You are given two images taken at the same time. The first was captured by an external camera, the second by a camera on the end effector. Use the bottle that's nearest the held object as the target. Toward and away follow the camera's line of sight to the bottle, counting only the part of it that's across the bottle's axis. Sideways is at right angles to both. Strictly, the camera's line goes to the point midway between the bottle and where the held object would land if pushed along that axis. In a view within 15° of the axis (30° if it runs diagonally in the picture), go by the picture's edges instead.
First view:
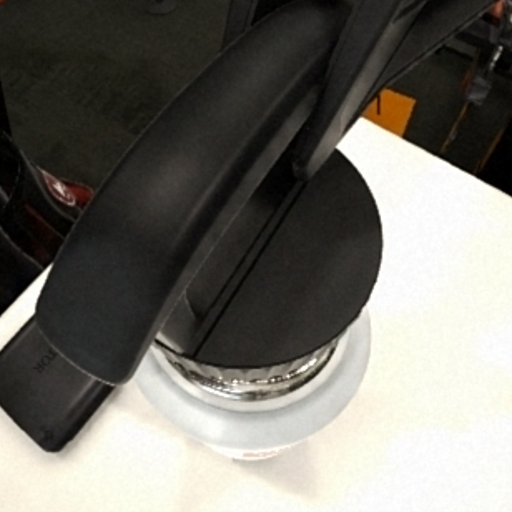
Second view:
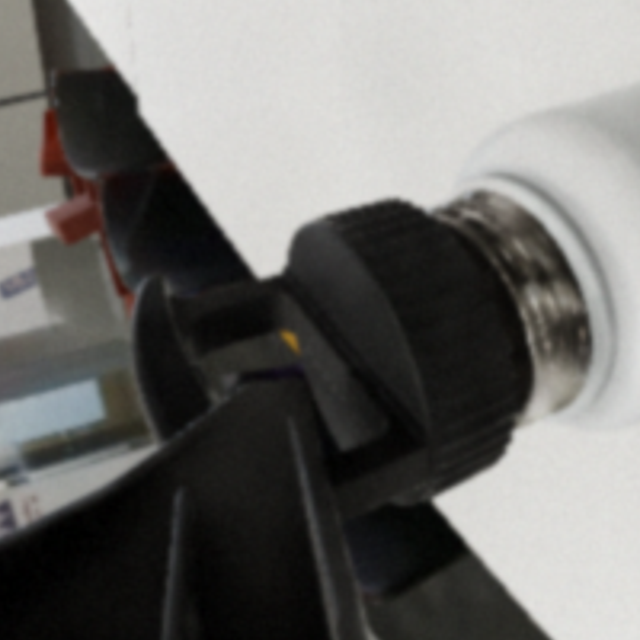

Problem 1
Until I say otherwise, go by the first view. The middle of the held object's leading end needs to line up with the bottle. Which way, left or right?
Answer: right

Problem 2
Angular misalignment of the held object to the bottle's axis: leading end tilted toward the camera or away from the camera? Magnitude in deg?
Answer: away, 2°

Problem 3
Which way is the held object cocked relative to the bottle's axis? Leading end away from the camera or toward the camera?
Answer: away

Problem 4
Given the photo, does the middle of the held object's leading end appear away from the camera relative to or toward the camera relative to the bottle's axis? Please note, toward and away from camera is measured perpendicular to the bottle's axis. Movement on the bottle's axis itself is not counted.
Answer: away
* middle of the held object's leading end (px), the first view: [241, 258]
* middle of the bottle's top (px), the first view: [247, 287]
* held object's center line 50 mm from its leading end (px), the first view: [239, 148]
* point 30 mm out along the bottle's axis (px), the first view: [248, 239]
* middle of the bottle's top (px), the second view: [456, 326]
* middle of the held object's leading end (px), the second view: [428, 337]
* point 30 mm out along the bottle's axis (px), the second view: [351, 371]
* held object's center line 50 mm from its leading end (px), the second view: [227, 409]
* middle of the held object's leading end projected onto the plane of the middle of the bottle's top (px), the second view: [464, 321]
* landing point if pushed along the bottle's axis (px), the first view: [241, 273]

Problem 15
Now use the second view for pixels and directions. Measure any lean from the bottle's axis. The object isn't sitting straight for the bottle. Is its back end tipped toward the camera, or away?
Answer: Away
